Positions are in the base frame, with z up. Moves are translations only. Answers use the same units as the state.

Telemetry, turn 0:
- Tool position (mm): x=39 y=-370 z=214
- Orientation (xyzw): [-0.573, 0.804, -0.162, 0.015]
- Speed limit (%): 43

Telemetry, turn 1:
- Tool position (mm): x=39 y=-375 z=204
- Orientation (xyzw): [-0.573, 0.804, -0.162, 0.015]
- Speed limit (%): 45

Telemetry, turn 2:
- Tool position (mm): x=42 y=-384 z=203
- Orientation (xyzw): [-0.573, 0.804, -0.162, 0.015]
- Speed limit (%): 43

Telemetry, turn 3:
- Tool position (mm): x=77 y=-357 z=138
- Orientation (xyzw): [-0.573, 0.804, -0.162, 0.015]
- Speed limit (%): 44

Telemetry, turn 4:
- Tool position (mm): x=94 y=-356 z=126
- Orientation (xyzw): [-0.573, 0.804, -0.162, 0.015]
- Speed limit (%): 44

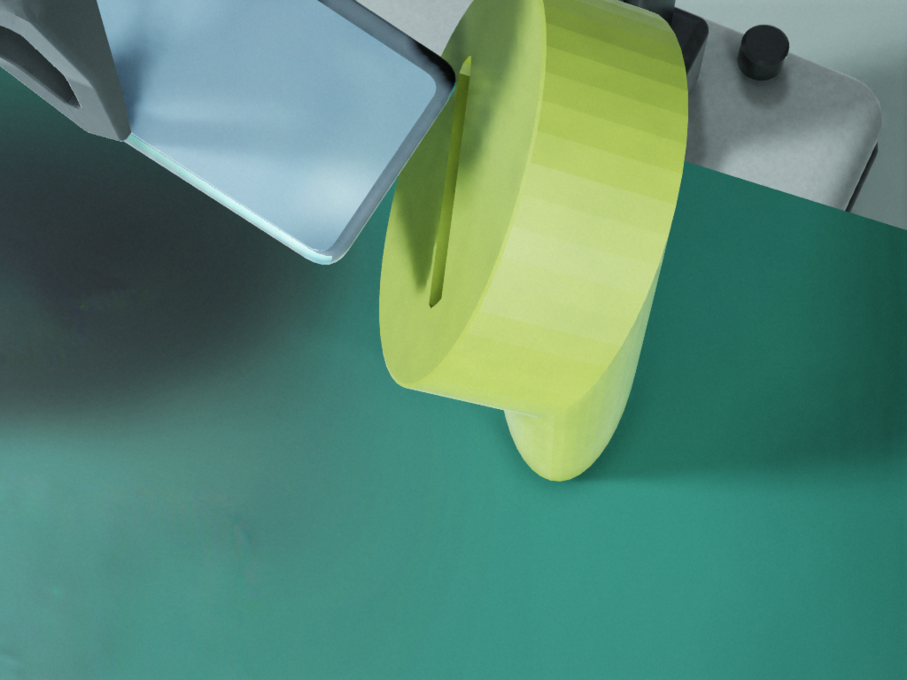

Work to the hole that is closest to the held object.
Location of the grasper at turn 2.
x=42 y=-384 z=203
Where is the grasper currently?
x=94 y=-356 z=126
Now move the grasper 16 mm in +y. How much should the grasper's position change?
x=0 y=16 z=0
